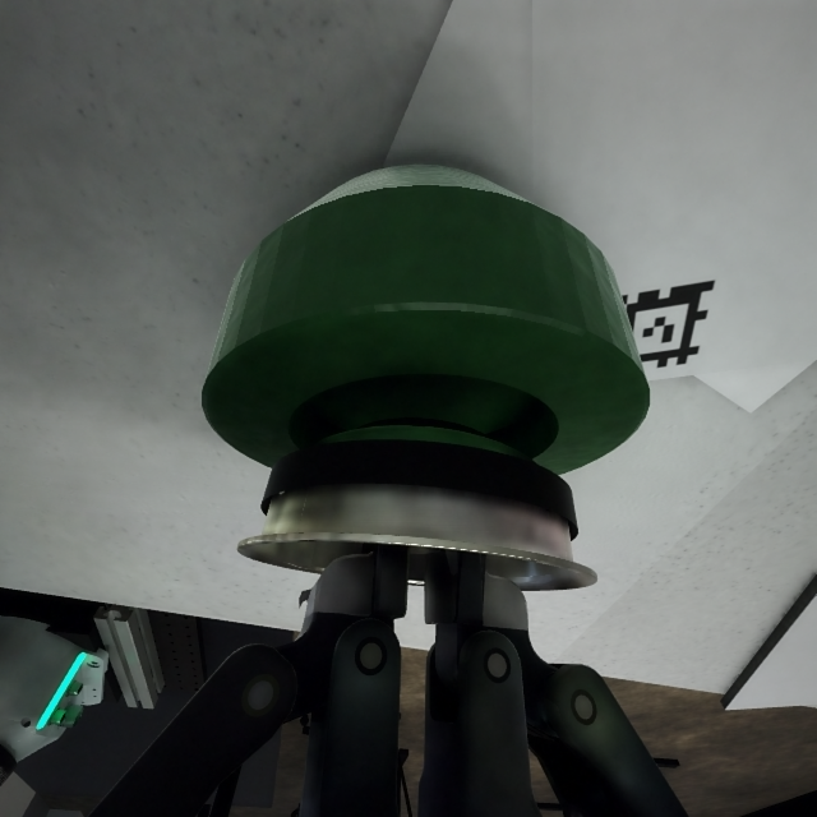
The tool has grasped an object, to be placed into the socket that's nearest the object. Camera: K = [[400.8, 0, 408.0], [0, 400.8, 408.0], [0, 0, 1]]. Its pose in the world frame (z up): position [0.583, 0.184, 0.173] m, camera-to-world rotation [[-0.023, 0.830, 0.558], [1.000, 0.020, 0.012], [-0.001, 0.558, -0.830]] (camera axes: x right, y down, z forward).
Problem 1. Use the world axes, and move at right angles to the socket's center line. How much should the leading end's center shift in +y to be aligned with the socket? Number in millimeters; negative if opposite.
0.3
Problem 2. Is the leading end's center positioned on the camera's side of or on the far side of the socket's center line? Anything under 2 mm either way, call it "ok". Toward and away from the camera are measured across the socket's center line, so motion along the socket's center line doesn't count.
camera's side
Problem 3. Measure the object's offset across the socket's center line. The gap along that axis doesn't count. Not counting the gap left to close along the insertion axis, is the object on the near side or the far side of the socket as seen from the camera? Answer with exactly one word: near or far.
near
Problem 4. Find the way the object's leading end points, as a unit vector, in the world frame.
[-0.47, 0.07, -0.88]
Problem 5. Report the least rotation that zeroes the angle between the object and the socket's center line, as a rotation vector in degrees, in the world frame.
[-3, 1, 2]
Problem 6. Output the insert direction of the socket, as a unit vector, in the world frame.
[-0.49, 0.00, -0.87]
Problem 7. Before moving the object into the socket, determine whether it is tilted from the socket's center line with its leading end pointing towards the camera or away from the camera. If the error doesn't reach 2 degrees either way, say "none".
none
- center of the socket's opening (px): (421, 442)
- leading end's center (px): (421, 451)
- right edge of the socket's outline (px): (553, 442)
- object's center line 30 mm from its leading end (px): (413, 566)
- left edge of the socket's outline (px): (293, 442)
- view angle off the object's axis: 68 degrees
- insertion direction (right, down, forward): [0.01, -0.89, 0.45]
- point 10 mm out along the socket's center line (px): (421, 475)
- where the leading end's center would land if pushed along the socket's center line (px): (421, 435)
